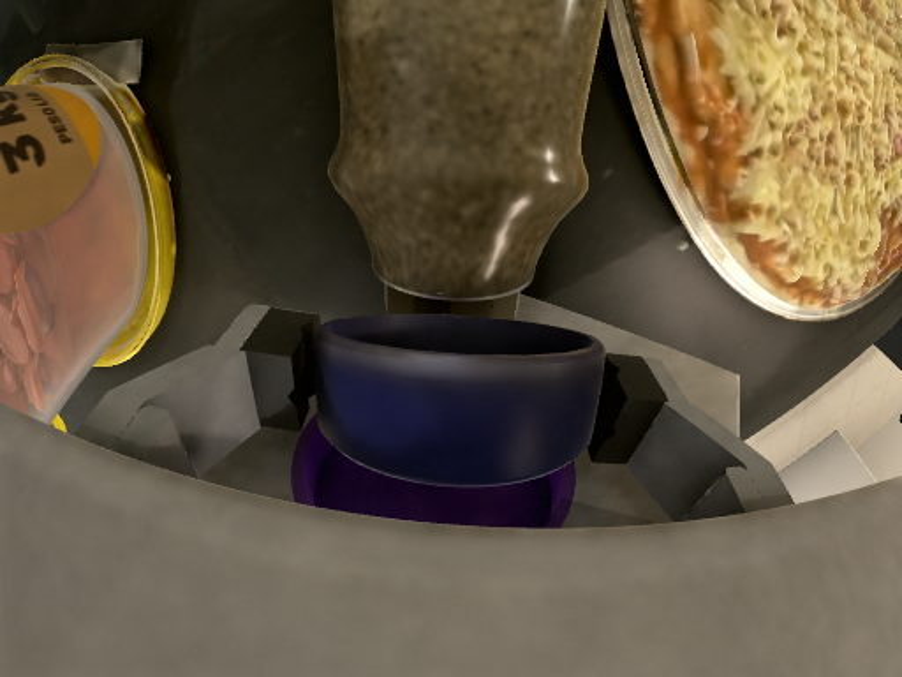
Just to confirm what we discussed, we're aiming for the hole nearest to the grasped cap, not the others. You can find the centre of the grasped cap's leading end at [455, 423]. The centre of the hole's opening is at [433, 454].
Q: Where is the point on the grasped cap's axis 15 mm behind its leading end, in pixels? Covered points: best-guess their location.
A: [459, 353]
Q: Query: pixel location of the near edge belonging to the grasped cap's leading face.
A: [458, 491]
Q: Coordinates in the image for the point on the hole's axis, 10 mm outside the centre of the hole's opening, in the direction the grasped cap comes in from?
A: [434, 424]
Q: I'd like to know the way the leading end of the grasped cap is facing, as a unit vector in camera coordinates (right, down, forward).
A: [-0.05, 0.99, 0.15]
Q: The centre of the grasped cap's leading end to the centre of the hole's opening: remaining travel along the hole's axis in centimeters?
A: 1.12 cm
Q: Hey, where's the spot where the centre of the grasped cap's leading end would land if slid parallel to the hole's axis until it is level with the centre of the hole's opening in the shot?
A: [452, 457]
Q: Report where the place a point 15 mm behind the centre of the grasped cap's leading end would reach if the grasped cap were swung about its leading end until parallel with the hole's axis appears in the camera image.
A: [458, 366]
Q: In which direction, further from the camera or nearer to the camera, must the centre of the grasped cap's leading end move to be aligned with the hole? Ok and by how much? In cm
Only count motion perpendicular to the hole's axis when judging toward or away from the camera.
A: further, 0.07 cm
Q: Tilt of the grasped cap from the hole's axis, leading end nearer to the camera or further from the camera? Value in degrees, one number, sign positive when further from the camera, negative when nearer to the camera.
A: -24
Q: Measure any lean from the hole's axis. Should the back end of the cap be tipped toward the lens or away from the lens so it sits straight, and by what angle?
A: Toward the lens, 24°
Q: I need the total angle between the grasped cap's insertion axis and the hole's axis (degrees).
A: 24 deg
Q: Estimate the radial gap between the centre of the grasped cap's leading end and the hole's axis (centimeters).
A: 0.45 cm
